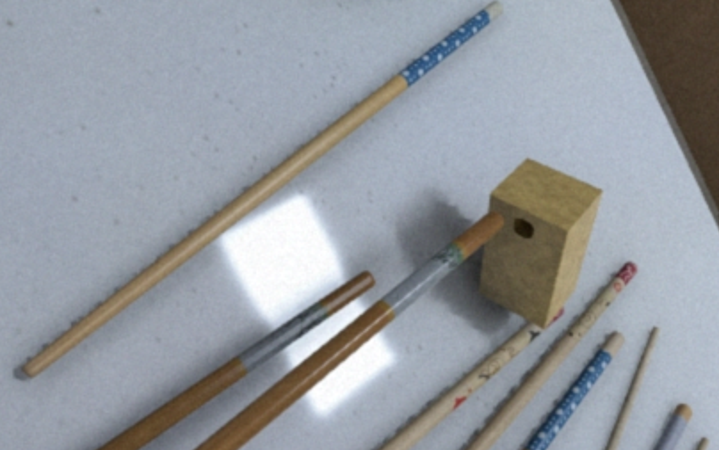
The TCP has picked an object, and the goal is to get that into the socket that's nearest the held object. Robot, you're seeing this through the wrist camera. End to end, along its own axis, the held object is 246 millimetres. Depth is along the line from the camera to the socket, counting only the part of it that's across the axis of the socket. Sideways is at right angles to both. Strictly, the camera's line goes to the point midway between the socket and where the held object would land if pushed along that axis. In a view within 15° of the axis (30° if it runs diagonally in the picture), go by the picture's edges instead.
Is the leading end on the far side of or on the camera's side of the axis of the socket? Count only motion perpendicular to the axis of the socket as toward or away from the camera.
Camera's side

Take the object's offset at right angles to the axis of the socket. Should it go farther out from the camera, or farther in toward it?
Farther out from the camera, 1.6 mm.

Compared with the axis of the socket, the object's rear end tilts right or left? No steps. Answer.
Left

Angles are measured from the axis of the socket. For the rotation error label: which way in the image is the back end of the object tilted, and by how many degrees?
Left, 4°
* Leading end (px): [496, 218]
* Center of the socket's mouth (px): [523, 228]
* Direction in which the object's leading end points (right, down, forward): [0.66, -0.49, 0.57]
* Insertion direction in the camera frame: [0.60, -0.55, 0.58]
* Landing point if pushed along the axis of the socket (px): [506, 208]
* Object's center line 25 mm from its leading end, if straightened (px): [455, 260]
